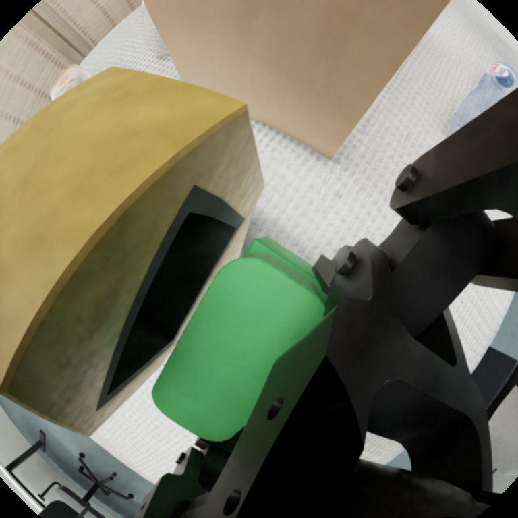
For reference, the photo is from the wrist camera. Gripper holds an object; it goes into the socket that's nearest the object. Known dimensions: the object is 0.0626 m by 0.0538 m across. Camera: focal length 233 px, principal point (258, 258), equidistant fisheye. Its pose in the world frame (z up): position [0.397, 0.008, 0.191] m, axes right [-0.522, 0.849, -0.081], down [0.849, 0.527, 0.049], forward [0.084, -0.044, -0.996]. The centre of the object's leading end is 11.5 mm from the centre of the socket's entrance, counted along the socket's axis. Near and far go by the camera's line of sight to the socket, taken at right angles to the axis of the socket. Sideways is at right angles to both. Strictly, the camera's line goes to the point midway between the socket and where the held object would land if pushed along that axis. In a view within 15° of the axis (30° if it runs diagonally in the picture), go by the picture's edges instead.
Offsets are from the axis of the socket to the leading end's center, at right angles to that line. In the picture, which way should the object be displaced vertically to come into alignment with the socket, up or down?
Down
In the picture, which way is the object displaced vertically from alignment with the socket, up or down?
Up
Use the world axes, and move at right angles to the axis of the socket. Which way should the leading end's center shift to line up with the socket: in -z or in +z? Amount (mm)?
+z, 4.8 mm
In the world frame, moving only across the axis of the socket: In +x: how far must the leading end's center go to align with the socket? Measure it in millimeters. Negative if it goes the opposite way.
+2.5
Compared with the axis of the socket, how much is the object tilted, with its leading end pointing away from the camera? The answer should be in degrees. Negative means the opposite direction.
+1
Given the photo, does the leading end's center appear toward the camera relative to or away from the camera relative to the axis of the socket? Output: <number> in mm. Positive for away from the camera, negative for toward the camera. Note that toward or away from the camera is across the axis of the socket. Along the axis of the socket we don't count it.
+3.4
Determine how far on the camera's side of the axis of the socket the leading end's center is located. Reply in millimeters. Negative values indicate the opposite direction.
-3.4
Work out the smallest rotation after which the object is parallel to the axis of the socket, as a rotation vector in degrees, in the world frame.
[-1, 0, 1]
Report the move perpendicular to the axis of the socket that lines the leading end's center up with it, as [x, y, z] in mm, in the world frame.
[2.5, 0.0, 4.8]
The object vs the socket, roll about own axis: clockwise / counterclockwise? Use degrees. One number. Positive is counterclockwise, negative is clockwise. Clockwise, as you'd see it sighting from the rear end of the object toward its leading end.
+5
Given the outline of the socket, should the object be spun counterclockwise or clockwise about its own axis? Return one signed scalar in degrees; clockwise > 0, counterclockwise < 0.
+5
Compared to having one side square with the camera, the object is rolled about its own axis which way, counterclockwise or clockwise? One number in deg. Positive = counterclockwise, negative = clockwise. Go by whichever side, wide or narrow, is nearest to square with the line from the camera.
+27
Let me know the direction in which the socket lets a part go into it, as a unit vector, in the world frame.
[0.00, -1.00, 0.00]
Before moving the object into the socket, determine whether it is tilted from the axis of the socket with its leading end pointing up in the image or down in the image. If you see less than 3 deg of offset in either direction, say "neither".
neither
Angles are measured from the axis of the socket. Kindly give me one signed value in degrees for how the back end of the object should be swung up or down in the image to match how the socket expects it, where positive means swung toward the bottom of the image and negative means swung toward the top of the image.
-2°
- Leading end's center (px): (211, 310)
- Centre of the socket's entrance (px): (176, 301)
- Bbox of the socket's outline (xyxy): [106, 207, 236, 397]
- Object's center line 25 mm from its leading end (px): (269, 348)
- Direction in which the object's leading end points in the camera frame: [-0.84, -0.55, 0.06]
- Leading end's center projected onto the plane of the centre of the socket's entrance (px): (185, 293)
